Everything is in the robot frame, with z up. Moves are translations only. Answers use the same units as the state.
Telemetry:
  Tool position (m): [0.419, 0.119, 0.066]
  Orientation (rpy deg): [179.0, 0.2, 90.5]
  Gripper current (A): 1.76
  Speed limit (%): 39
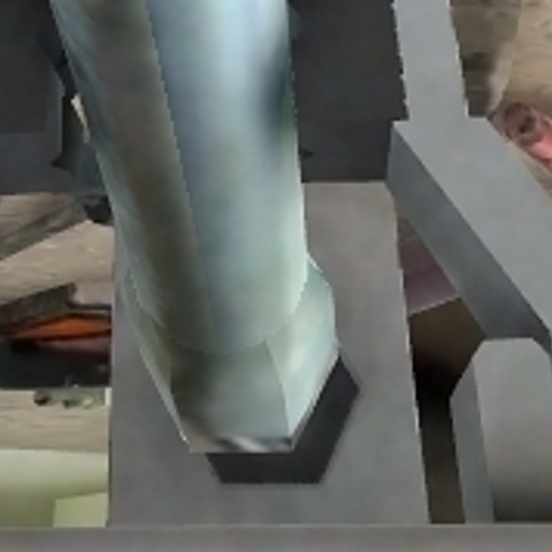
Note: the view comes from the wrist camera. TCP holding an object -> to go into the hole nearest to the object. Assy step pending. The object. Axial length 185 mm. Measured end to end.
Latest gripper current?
1.76 A

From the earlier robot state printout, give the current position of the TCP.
[0.419, 0.119, 0.066]
